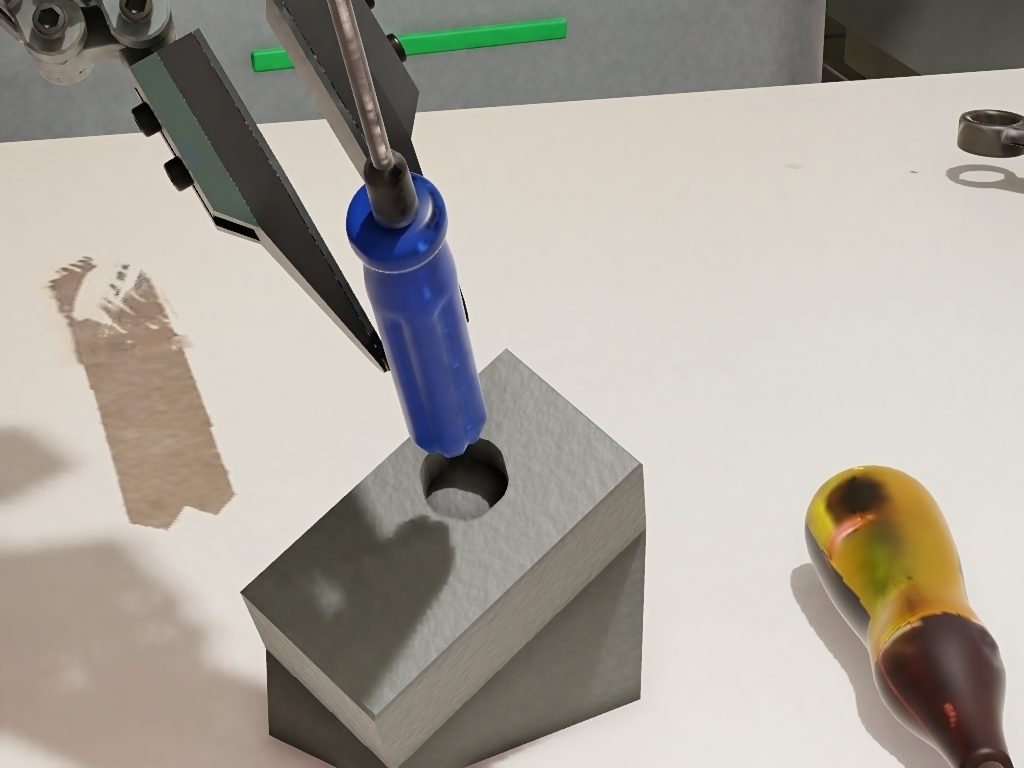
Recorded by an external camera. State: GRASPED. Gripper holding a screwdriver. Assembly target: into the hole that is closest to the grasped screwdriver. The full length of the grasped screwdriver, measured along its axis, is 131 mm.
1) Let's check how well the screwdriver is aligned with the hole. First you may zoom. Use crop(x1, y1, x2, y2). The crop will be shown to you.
crop(300, 290, 610, 600)
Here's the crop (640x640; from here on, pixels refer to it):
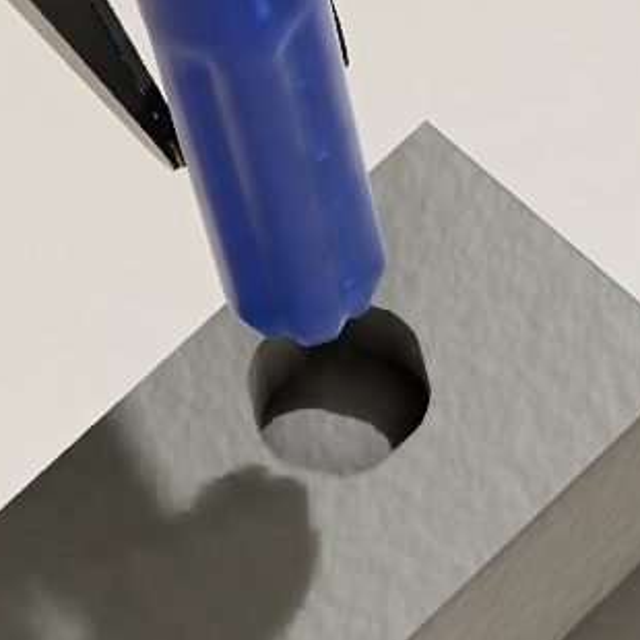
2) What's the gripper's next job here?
Tilt the screwdriver's rear end 3° towards the camera, pivoting on its leading end. Then push it straight in.
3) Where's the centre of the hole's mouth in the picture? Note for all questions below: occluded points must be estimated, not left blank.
(337, 385)
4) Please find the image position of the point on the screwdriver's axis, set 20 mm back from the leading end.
(277, 167)
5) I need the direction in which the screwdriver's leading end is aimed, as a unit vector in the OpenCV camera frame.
[0.10, 0.50, 0.86]
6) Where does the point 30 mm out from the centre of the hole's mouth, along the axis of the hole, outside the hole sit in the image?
(303, 226)
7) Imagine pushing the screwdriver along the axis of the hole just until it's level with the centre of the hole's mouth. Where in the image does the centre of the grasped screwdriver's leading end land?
(332, 393)
